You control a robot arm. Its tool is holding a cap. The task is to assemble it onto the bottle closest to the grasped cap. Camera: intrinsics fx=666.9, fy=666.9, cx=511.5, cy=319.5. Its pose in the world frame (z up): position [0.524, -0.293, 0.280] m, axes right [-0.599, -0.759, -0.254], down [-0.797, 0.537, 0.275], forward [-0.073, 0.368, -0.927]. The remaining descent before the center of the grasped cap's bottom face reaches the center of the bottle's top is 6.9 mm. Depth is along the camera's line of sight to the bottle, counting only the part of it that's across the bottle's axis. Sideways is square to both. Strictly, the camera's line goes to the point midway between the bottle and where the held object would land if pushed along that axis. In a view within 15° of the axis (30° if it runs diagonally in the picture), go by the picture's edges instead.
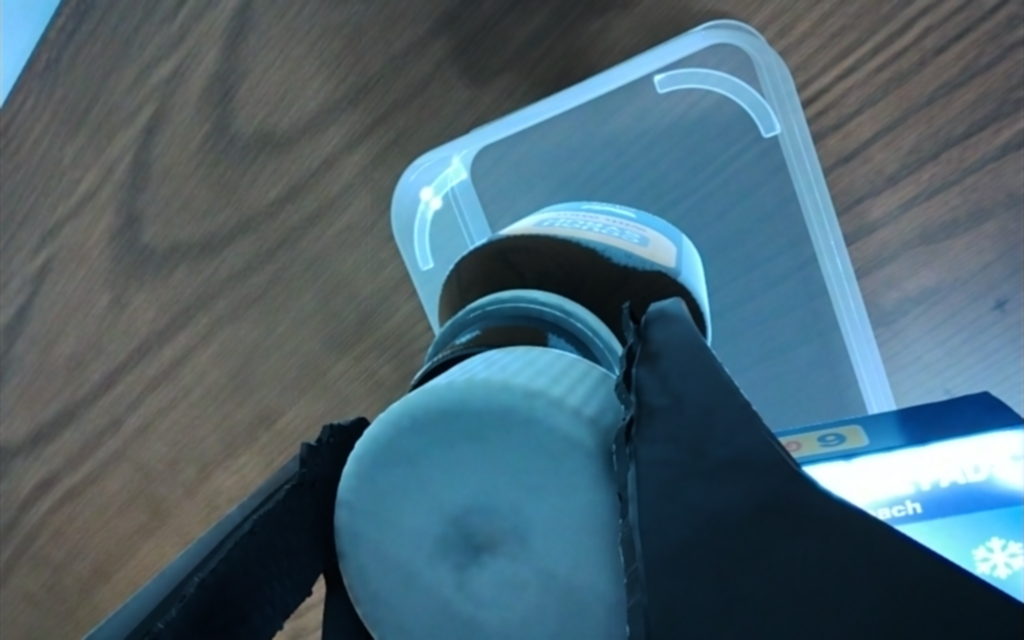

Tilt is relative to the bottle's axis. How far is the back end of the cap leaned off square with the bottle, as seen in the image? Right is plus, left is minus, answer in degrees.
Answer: -5°
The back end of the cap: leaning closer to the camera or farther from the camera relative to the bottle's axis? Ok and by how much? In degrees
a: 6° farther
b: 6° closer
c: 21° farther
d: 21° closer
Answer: b
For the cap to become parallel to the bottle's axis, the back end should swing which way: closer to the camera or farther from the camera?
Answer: farther
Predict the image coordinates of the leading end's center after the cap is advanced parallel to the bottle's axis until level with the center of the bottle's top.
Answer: [546, 457]
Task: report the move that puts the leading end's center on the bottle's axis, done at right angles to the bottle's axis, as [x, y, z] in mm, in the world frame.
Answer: [4.0, 4.8, 0.0]
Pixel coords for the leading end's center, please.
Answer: [532, 488]
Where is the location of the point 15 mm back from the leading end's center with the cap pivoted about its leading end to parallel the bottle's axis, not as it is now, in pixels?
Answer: [492, 579]
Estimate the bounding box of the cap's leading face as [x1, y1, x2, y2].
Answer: [402, 346, 681, 624]
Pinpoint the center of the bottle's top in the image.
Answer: [493, 449]
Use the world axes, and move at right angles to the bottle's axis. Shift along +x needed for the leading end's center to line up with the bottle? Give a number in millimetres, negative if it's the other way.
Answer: 4.0
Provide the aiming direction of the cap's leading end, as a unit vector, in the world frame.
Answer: [-0.14, 0.06, -0.99]
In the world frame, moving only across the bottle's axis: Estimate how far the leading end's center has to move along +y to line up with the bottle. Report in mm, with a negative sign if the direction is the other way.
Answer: 4.8
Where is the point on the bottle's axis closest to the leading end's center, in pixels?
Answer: [475, 478]
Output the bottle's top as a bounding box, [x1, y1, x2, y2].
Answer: [395, 347, 600, 542]
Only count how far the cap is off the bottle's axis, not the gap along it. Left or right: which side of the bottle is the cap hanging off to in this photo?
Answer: right
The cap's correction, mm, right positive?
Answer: -5.8 mm
